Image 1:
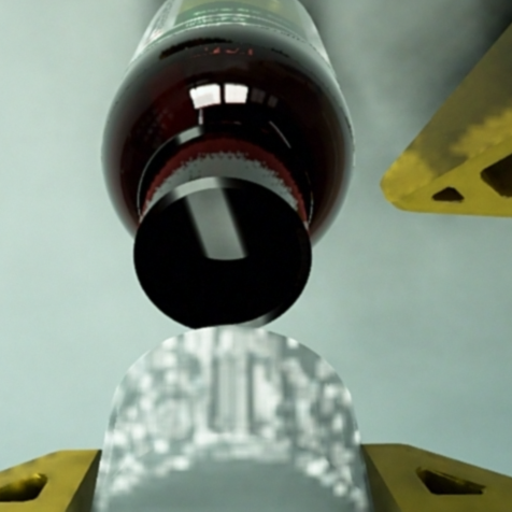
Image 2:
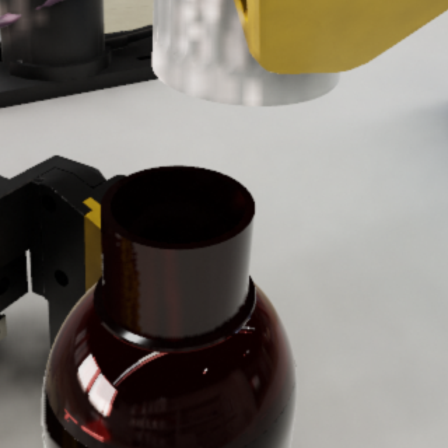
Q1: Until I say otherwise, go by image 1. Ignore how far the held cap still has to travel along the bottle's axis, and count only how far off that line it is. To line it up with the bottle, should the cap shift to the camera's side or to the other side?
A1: the camera's side
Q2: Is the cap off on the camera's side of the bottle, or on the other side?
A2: the other side
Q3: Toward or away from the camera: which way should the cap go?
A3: Toward the camera
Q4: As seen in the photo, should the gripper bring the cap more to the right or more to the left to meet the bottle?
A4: It should bring it more to the left.
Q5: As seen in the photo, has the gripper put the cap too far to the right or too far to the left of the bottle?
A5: It has put it too far to the right.
